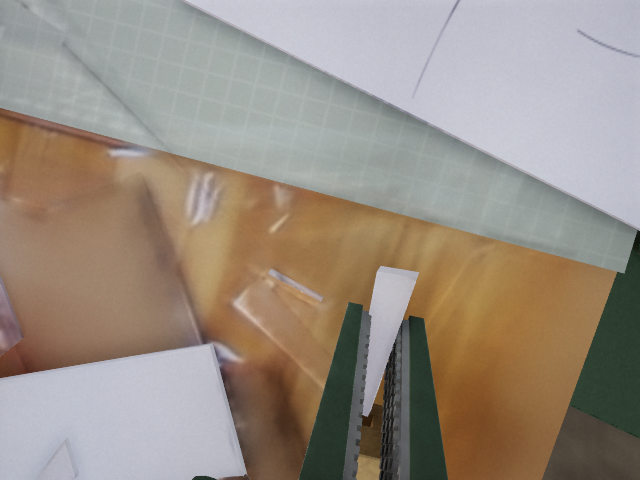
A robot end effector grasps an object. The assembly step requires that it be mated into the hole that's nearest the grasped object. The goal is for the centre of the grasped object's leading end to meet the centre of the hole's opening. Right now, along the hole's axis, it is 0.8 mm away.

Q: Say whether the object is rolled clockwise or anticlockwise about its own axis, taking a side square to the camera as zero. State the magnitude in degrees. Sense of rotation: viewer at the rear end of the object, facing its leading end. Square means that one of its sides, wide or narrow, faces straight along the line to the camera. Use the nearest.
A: 7° clockwise
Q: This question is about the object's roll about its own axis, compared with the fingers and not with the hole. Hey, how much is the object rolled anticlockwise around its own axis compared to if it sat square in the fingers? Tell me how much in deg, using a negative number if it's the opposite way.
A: -14
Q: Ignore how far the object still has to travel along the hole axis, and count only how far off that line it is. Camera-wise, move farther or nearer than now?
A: Nearer
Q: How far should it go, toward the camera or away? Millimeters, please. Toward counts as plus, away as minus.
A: +2.5 mm
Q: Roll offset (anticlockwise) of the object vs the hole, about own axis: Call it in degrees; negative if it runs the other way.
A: -14
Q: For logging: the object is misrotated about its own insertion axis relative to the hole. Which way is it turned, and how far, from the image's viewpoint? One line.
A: clockwise 14 degrees
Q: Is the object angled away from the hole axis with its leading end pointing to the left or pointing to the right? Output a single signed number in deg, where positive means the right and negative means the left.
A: +1
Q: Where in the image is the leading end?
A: (360, 410)
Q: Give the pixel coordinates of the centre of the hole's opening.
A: (358, 417)
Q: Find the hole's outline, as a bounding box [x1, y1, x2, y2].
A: [342, 407, 373, 427]
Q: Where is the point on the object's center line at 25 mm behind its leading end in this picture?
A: (375, 352)
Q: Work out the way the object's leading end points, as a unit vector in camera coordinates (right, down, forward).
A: [-0.16, 0.88, 0.44]
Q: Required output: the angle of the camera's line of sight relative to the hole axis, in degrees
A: 47
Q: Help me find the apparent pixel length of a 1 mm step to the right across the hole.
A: 3.0
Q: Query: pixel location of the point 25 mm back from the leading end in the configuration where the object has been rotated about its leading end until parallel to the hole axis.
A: (376, 353)
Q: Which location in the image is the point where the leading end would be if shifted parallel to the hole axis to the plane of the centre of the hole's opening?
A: (359, 412)
